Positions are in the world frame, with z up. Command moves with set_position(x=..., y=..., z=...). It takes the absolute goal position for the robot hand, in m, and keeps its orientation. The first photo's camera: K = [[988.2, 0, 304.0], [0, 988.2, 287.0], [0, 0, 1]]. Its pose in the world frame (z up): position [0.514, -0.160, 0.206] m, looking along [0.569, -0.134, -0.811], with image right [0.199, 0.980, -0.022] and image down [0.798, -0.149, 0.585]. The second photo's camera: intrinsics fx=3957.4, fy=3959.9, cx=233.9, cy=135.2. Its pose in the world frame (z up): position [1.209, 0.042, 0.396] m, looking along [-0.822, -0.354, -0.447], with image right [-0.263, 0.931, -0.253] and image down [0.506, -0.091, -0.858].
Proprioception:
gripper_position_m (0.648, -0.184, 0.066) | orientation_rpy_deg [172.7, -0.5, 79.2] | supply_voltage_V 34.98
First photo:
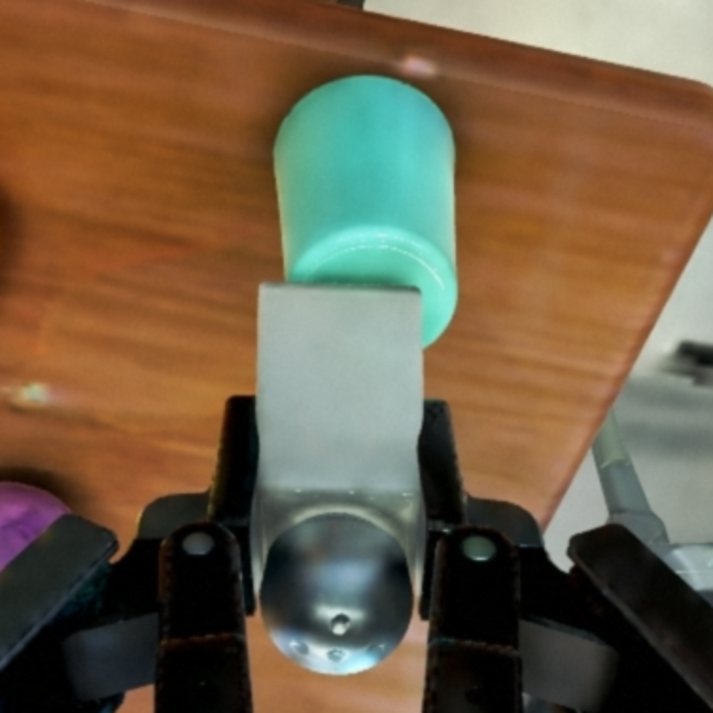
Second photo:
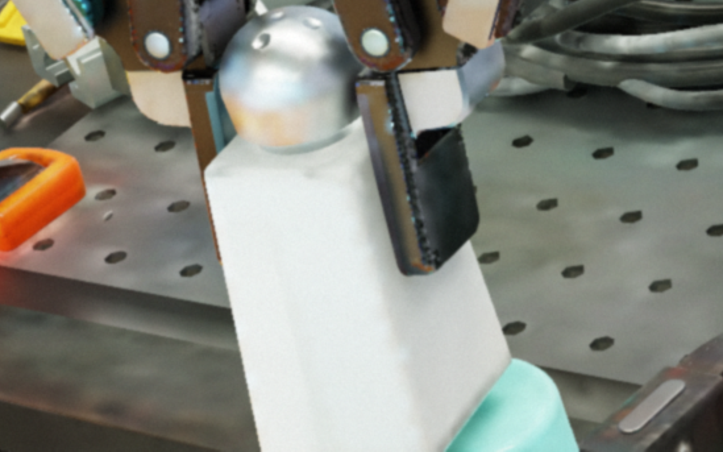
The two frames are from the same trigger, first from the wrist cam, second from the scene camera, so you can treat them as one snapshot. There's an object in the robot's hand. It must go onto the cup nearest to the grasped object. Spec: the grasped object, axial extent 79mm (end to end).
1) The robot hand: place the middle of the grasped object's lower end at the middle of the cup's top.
set_position(x=0.641, y=-0.175, z=0.061)

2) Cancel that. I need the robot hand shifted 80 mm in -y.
set_position(x=0.648, y=-0.264, z=0.066)
